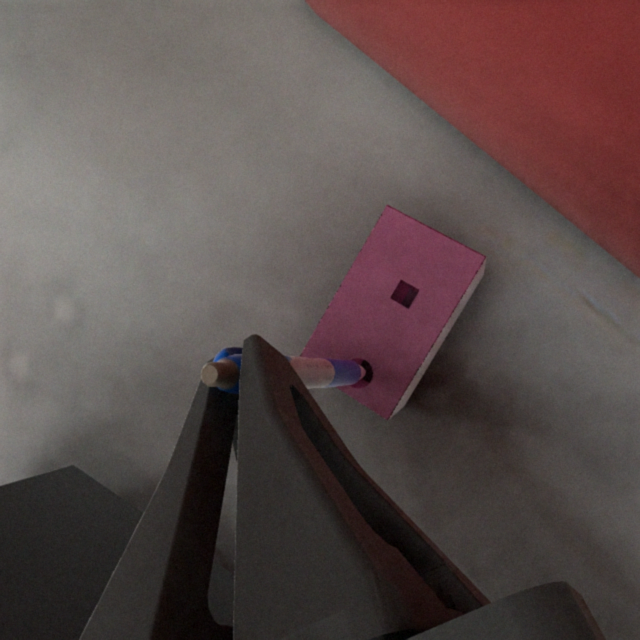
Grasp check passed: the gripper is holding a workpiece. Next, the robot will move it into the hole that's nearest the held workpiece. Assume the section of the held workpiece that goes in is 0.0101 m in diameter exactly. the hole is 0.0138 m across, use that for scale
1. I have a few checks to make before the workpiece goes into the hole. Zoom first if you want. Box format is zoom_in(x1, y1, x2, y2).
zoom_in(320, 320, 420, 420)
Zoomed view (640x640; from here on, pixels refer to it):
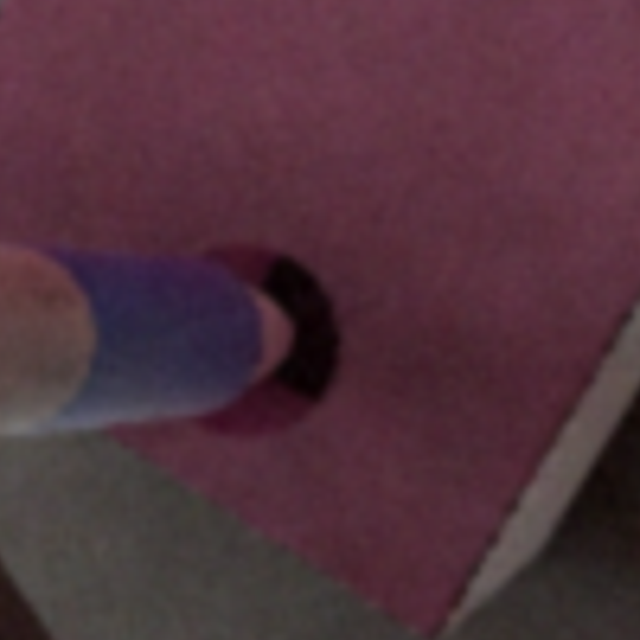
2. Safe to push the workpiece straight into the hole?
No. Tilt the workpiece's rear end 2.5° down in the image, pivoting on its leading end. Move the workpiece 2.1 mm left. Then push it straight in.
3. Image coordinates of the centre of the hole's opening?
(242, 341)
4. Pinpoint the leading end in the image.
(262, 334)
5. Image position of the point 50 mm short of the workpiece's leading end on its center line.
(60, 335)
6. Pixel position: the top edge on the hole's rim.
(242, 242)
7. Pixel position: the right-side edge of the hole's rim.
(340, 342)
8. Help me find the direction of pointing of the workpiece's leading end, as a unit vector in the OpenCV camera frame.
[0.30, 0.09, 0.95]
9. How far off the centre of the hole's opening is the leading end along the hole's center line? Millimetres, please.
Can't tell exactly from nearly end-on: roughly 0 to 26 mm. A look from the side would help.
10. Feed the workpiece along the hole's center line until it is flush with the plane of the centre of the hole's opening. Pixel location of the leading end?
(271, 332)
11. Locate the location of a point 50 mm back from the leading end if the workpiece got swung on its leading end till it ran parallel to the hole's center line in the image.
(87, 374)
